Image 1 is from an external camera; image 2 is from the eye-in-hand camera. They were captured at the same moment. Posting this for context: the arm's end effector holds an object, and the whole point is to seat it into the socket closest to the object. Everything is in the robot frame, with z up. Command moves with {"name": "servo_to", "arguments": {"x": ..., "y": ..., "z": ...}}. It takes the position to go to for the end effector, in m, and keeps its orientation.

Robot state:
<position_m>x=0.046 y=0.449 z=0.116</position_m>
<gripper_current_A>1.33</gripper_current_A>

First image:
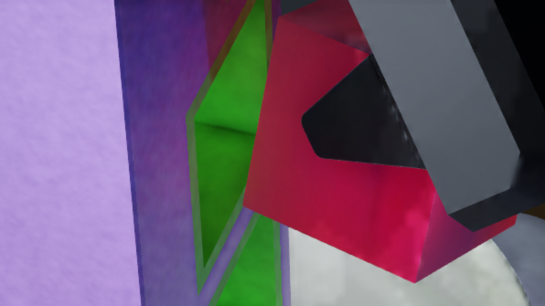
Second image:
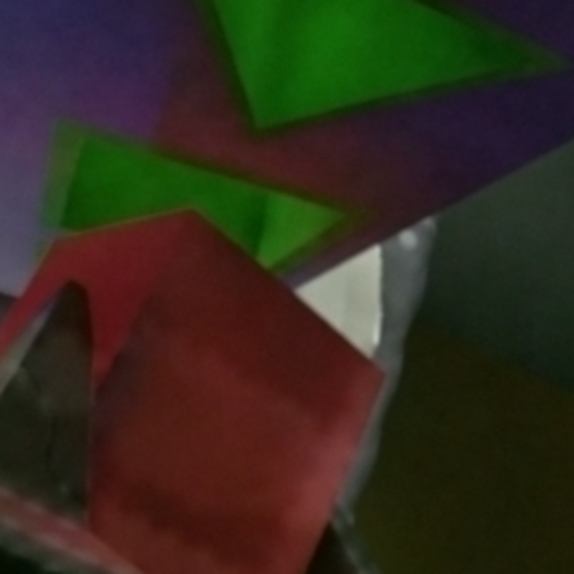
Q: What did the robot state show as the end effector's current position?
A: x=0.046 y=0.449 z=0.116
